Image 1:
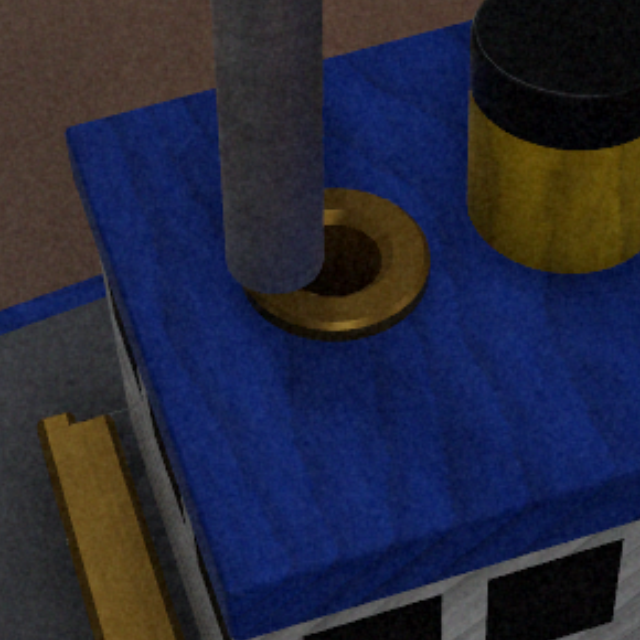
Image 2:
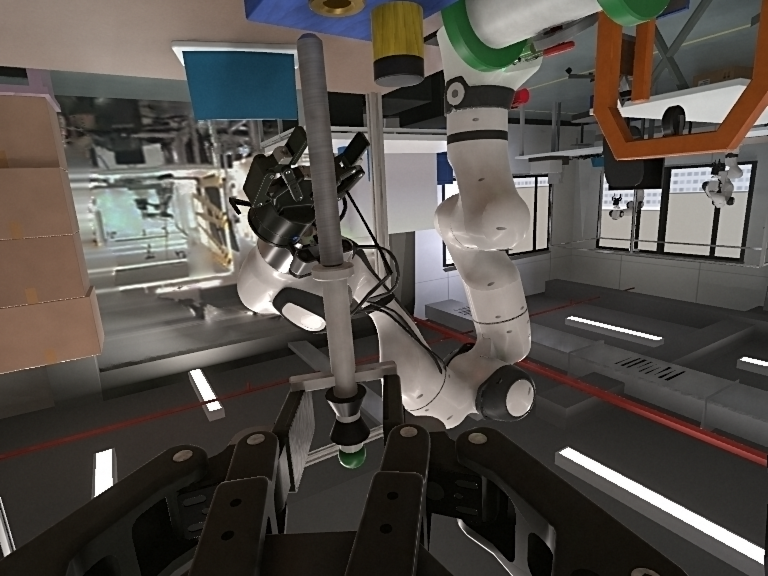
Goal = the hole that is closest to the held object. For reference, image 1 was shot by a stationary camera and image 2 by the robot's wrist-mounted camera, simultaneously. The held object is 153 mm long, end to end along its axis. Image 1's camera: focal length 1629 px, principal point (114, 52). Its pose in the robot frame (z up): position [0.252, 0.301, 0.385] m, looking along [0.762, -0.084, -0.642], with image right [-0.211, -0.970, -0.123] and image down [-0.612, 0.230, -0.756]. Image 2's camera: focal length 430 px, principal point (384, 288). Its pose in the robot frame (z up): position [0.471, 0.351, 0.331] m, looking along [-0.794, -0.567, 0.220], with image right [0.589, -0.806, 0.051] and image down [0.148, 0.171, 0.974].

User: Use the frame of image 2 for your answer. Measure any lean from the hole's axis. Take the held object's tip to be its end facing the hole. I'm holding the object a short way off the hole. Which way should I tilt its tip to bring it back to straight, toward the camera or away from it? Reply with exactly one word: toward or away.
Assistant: away
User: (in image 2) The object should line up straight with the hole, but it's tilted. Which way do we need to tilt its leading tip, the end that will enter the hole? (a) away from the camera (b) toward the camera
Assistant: a
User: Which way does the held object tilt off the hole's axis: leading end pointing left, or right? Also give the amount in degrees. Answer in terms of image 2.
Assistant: left, 1°
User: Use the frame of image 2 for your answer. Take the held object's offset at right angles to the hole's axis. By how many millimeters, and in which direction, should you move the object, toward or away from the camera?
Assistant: 2 mm toward the camera
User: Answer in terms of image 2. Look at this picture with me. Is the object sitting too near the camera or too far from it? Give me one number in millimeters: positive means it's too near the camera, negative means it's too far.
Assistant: -2 mm
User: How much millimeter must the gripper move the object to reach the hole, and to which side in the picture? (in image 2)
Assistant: 9 mm to the right
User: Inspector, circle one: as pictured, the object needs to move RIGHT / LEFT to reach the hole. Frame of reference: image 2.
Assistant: Right
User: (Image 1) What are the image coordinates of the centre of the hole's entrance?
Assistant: (333, 252)
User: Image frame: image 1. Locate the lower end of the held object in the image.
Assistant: (275, 271)
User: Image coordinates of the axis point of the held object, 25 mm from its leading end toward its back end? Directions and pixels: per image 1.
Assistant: (267, 42)
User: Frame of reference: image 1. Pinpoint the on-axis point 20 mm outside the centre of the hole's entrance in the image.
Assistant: (324, 85)
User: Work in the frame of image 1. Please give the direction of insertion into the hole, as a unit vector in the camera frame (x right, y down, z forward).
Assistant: [0.12, 0.76, 0.64]
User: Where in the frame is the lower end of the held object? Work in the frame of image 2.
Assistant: (308, 35)
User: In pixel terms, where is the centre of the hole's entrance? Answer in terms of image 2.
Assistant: (337, 6)
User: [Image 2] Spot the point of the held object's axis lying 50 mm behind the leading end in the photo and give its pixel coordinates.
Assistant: (325, 201)
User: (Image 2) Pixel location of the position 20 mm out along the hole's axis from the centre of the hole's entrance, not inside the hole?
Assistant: (342, 78)
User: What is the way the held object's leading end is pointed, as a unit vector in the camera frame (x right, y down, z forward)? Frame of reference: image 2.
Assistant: [-0.07, -0.97, -0.25]
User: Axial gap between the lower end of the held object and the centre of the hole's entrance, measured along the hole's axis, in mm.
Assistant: 7 mm
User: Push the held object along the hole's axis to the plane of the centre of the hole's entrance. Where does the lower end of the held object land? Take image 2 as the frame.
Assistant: (306, 9)
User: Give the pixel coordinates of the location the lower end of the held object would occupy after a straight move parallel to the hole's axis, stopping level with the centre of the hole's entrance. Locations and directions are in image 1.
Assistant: (280, 326)
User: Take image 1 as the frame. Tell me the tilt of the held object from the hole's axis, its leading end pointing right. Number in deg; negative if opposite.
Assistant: -2
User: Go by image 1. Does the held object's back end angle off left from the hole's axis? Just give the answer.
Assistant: no
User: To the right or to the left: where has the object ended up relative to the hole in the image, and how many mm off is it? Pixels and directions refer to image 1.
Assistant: To the left, 5 mm
